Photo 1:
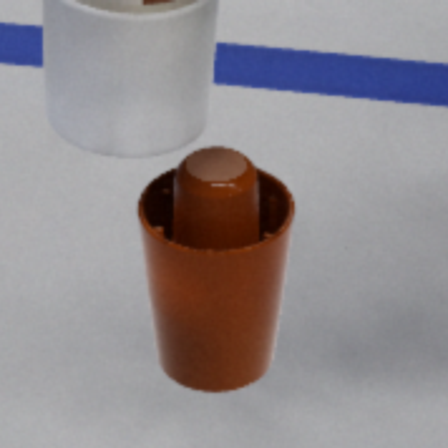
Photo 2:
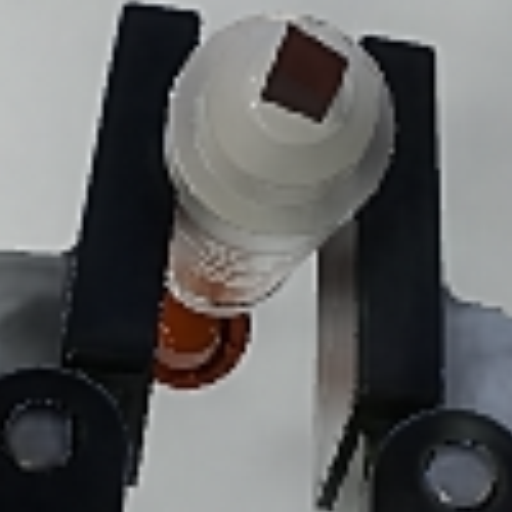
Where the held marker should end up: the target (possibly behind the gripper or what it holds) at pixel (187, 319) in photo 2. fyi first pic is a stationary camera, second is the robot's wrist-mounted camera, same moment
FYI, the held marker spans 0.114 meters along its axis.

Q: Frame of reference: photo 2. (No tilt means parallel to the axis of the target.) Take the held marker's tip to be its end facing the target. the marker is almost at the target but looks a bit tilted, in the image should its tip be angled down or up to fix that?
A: its tip should be angled down.
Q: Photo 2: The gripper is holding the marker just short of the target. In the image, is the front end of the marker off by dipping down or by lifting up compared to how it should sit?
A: up
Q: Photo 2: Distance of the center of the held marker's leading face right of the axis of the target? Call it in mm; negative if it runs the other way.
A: 4.0
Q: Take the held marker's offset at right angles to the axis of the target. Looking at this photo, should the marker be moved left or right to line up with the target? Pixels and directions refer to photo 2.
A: It should be moved left.
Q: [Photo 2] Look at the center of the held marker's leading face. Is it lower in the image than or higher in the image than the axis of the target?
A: higher
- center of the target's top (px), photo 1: (216,164)
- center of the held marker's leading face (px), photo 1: (127,112)
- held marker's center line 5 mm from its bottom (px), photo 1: (128,71)
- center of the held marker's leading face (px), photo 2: (221,248)
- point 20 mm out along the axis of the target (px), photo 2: (195,299)
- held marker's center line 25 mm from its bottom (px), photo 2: (232,226)
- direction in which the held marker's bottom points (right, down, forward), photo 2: [-0.13, 0.29, 0.95]
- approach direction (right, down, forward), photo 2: [-0.15, 0.35, 0.92]
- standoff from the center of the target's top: 5.7 mm
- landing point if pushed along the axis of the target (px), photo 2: (218,254)
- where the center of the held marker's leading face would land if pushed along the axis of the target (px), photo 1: (129,156)
